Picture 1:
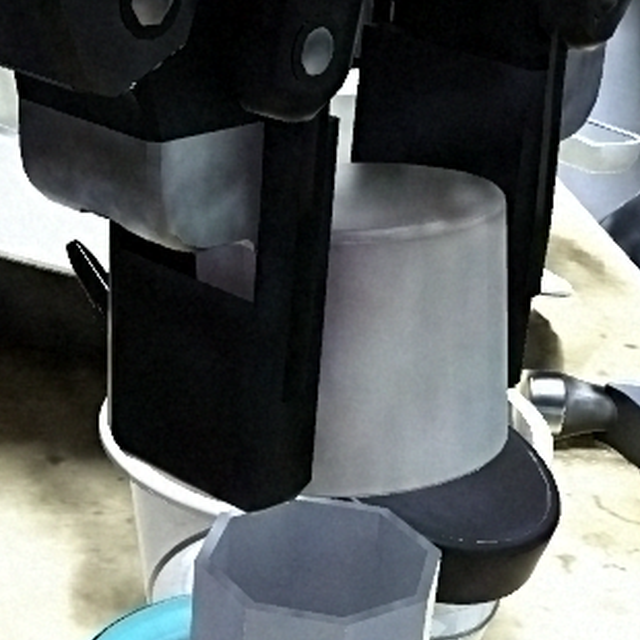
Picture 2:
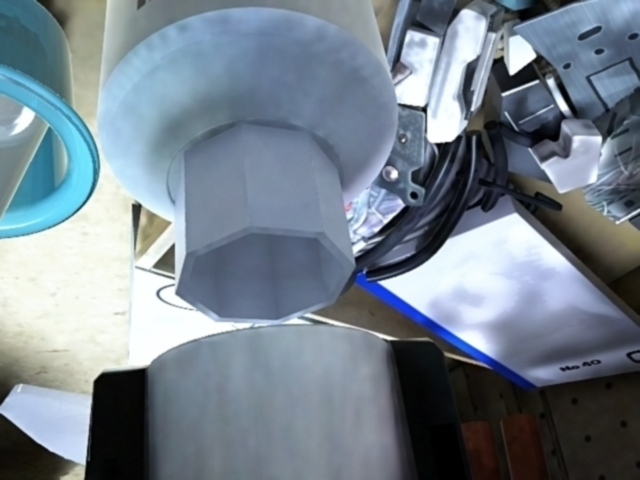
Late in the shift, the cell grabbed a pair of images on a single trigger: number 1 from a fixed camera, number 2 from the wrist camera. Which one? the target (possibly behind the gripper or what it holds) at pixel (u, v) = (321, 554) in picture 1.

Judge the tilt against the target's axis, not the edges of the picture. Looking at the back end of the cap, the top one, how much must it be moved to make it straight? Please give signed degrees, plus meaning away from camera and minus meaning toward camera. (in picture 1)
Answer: -6°
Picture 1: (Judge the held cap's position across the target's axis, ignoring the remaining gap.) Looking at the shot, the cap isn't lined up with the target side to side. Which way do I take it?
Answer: Left
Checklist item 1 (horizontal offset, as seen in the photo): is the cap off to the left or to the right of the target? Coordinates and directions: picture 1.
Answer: Right
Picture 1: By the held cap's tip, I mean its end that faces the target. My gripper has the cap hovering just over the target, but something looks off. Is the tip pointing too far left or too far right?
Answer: Too far right.
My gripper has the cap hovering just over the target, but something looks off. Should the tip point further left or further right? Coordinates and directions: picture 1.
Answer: Further left.
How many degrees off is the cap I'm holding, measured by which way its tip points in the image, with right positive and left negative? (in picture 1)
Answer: 8°
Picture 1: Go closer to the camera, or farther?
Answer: Farther.
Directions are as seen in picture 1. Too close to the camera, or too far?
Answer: Too close.
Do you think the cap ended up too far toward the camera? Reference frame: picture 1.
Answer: Yes
